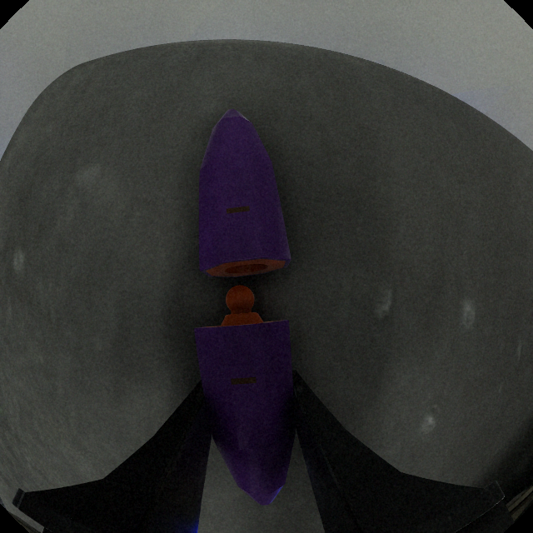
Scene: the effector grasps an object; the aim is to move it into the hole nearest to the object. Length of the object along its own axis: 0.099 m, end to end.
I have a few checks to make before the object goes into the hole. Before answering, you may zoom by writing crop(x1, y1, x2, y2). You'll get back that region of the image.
crop(150, 220, 320, 390)
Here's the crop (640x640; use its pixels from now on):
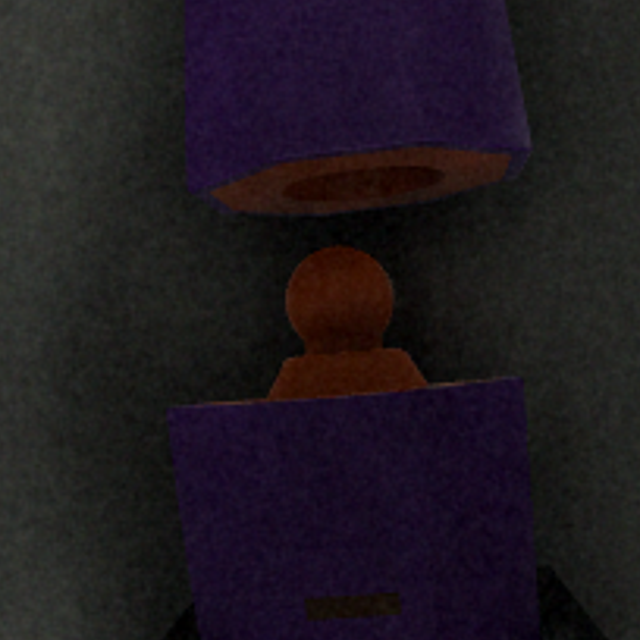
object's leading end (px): (335, 247)
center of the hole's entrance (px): (363, 184)
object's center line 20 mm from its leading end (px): (352, 442)
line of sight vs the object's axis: 82°
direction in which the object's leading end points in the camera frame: [-0.10, -0.97, 0.21]
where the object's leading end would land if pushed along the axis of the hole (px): (328, 187)
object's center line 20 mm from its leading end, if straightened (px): (358, 441)
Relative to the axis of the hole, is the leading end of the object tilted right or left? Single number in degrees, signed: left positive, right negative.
-1
